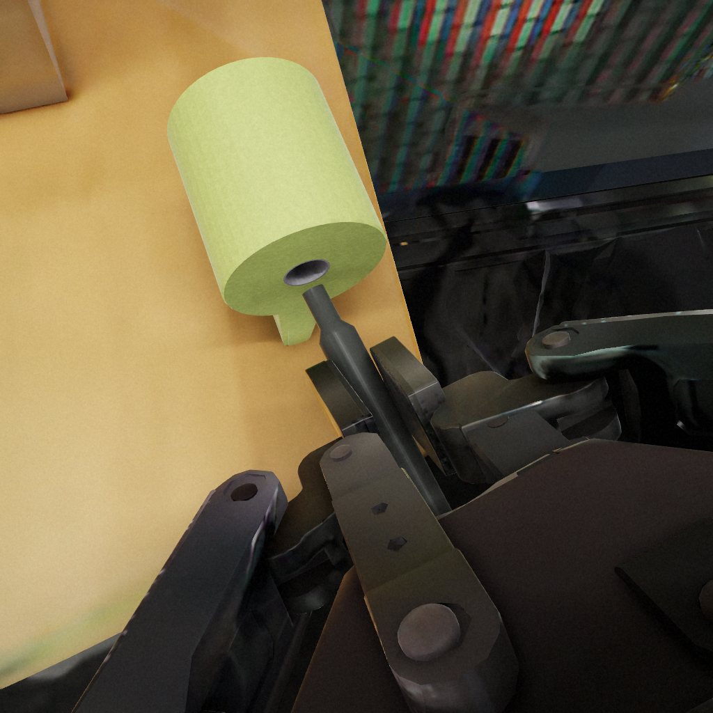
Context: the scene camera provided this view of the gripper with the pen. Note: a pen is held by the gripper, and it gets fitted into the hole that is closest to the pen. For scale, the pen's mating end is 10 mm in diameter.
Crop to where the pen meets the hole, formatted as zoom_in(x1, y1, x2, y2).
zoom_in(230, 220, 430, 420)
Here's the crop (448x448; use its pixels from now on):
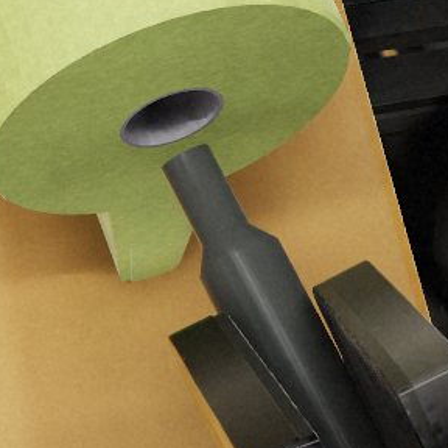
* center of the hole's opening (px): (172, 118)
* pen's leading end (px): (184, 157)
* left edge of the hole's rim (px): (124, 137)
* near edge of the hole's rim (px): (163, 97)
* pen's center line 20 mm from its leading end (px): (267, 315)
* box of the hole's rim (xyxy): [124, 90, 220, 145]
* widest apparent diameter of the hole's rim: 101 px
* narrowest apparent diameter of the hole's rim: 44 px
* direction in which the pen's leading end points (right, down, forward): [-0.46, -0.88, 0.10]
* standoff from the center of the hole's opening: 5 mm
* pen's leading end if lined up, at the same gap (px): (187, 158)
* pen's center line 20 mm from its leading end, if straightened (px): (247, 316)
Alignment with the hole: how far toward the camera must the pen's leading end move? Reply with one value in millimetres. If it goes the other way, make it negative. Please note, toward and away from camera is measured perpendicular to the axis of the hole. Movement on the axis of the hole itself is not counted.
-1
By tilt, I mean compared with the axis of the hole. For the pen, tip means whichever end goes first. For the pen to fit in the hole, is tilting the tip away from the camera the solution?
Yes
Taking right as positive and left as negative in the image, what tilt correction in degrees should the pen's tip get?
6°
